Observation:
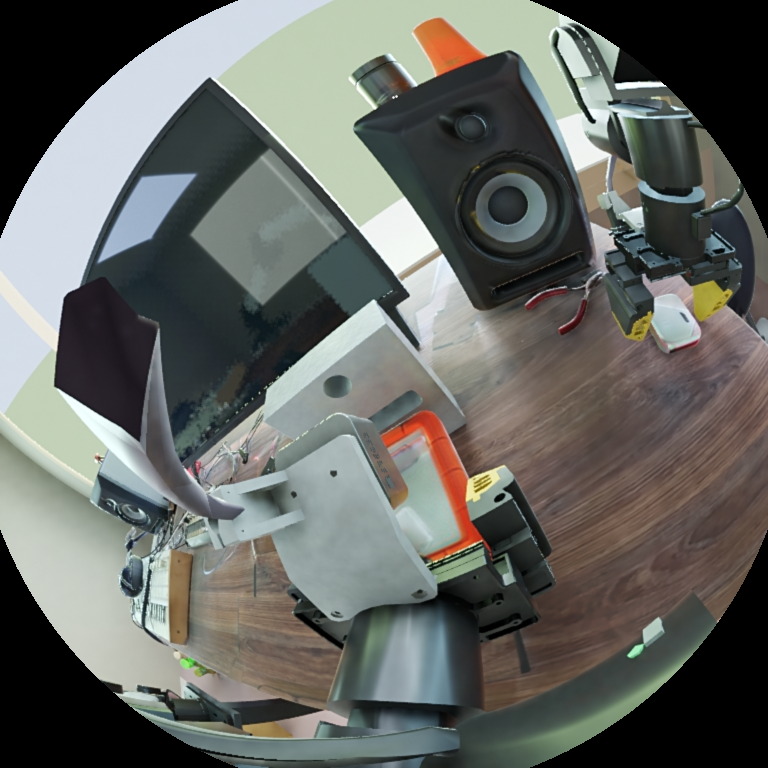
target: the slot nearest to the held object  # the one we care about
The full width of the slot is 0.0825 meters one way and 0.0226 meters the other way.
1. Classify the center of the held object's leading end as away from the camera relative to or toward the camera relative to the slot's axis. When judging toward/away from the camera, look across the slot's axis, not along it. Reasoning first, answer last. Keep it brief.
Leading end at (394, 434), slot at (380, 421)
Gap along the axis ≈ 14.2 mm
Pushed straight in, it lands at (390, 422)
Its miss has a component of 4.2 px away from the camera
Scale that way ≈ 0.74 px/mm
Offset = 4.2 / 0.74 = 5.7 mm
So: away

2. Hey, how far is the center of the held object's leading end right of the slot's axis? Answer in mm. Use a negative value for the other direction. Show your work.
Leading end at (394, 434), slot at (380, 421)
Gap along the axis ≈ 14.2 mm
Pushed straight in, it lands at (390, 422)
Its miss has a component of 9.1 px right
Scale that way ≈ 1.13 px/mm
Offset = 9.1 / 1.13 = 8.1 mm
So: 8.1

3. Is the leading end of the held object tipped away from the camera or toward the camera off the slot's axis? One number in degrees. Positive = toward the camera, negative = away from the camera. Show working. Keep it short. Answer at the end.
Leading end at (394, 434)
50 mm back along its center line: (410, 482)
If it were straight, that would be at (410, 482)
The difference has a component of 0.1 px away from the camera
At about 0.61 px/mm, that's 0.1 / 0.61 = 0.2 mm
Its back end leans asin(0.2 / 50) = 0° that way
So: 0

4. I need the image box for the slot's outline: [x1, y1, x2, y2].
[337, 388, 424, 449]

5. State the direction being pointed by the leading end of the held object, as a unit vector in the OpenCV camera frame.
[-0.22, -0.63, 0.75]

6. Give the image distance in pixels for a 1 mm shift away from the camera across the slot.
0.8

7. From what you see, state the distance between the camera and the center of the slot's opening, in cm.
25.0 cm

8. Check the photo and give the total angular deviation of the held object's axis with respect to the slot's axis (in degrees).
0°
